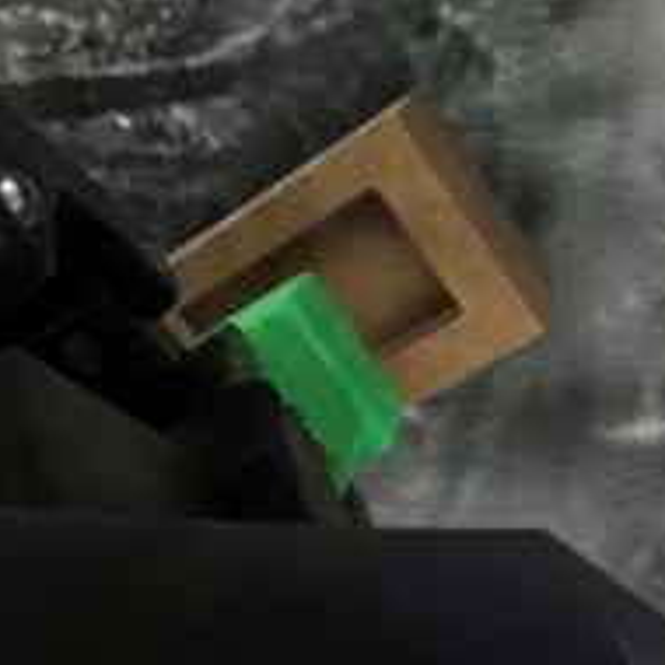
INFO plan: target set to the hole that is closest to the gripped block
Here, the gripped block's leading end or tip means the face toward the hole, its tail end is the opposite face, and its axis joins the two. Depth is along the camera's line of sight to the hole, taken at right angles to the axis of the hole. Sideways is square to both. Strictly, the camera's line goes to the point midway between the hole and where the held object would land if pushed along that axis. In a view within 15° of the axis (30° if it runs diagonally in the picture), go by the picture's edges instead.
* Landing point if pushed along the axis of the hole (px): (271, 355)
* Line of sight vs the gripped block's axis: 29.3°
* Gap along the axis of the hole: 29 mm
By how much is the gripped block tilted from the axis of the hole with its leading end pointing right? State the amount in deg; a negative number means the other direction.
-2.3
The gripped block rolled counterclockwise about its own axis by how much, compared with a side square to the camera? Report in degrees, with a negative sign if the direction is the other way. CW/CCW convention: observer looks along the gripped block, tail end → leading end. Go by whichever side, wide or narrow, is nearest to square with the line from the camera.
-24.3
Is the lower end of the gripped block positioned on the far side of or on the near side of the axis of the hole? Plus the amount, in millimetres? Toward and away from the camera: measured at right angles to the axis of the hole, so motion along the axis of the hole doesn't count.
10 mm to the far side
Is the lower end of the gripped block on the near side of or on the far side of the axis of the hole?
Far side
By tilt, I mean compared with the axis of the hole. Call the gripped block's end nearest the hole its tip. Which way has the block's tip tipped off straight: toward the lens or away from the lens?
Away from the lens, by 6.2°.
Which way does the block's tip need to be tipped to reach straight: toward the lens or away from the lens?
Toward the lens, by 6.2°.
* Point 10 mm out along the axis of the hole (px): (282, 343)
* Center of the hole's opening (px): (296, 324)
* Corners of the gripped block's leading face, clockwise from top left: (59, 422), (309, 267), (406, 404), (150, 542)
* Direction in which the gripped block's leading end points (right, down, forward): [0.22, -0.15, 0.96]
